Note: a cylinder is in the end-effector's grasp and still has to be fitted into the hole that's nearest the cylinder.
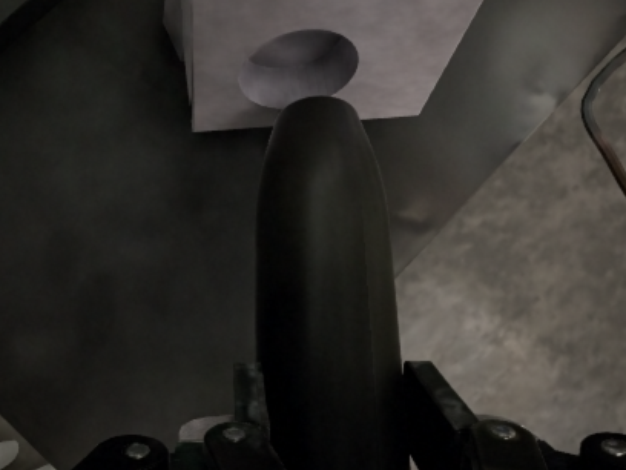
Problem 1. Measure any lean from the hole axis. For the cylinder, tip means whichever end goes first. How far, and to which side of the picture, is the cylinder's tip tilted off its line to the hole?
6° to the right
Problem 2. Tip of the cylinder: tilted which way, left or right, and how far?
6° to the right
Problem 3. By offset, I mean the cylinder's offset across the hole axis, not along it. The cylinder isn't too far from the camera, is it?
Yes, it is.
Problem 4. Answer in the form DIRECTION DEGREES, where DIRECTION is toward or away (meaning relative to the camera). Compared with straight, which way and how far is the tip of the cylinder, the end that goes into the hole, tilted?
away 2
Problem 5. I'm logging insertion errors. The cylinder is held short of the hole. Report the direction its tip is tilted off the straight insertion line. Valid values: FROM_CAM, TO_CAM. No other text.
FROM_CAM
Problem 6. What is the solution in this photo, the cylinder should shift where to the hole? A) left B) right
A
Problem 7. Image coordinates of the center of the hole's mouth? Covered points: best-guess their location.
(298,72)
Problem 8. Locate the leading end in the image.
(316,117)
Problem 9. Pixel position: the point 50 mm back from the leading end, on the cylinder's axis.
(322,269)
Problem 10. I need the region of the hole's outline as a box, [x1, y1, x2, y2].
[238, 29, 358, 108]
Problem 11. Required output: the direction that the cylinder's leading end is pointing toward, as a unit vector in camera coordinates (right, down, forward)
[0.00, -0.95, 0.31]
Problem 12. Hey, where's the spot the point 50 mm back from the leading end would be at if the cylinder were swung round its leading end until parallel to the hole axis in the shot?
(343,268)
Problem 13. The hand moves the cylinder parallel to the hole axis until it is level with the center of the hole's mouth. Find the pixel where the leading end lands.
(310,84)
